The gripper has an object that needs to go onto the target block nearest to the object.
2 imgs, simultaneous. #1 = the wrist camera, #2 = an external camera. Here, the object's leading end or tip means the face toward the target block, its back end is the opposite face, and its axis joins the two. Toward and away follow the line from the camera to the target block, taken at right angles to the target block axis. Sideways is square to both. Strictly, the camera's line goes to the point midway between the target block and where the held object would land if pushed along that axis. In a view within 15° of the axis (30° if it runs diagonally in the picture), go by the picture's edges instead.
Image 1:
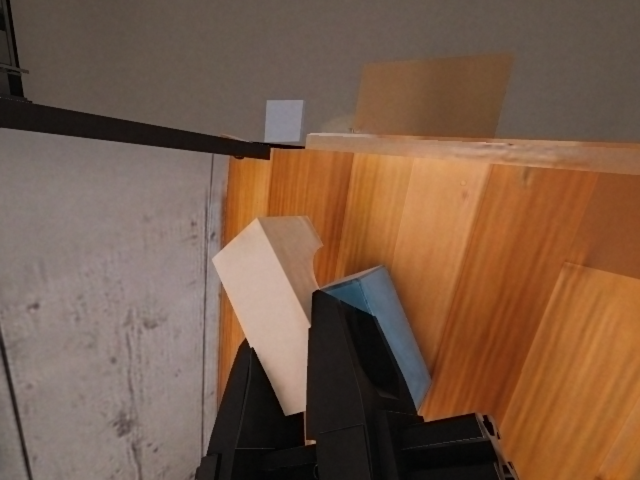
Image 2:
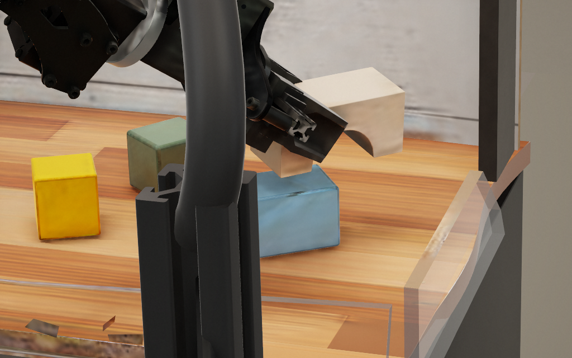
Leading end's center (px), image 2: [326, 151]
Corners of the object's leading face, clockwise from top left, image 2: [249, 151], [370, 125], [402, 151], [280, 178]
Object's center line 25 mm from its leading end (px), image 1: [277, 314]

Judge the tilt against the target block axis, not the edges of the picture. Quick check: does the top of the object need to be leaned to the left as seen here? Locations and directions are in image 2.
Yes.
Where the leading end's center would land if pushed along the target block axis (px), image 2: [327, 174]
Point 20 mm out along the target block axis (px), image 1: [330, 375]
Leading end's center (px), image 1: [317, 295]
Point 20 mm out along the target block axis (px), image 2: [262, 141]
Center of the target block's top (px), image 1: [356, 351]
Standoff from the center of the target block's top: 11.0 mm

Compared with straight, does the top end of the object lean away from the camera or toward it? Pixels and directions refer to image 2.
toward

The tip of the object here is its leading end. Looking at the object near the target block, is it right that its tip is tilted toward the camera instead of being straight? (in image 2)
No

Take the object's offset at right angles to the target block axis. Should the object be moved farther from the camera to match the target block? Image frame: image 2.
No

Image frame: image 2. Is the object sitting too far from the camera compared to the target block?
Yes
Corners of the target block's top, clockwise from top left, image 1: [308, 293], [357, 277], [414, 422], [355, 418]

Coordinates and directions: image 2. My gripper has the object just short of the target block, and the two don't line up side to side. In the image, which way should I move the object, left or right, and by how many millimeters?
Left, 28.1 mm

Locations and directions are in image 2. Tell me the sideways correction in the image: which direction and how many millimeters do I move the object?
Left, 28.1 mm
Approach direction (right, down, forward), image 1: [0.60, -0.14, 0.79]
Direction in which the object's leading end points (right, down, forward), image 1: [0.54, -0.09, 0.84]
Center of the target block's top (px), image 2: [263, 184]

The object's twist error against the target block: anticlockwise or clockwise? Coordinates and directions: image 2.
The twist error is anticlockwise.

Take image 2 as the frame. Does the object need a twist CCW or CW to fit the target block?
It needs a 10° twist CW.
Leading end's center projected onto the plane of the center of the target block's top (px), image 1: [331, 287]

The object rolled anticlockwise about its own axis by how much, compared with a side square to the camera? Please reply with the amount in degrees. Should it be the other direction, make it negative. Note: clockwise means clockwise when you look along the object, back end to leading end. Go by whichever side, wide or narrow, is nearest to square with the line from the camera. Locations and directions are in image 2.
29

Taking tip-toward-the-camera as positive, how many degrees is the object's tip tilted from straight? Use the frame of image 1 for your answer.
-5 degrees

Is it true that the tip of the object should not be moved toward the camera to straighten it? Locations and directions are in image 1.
No
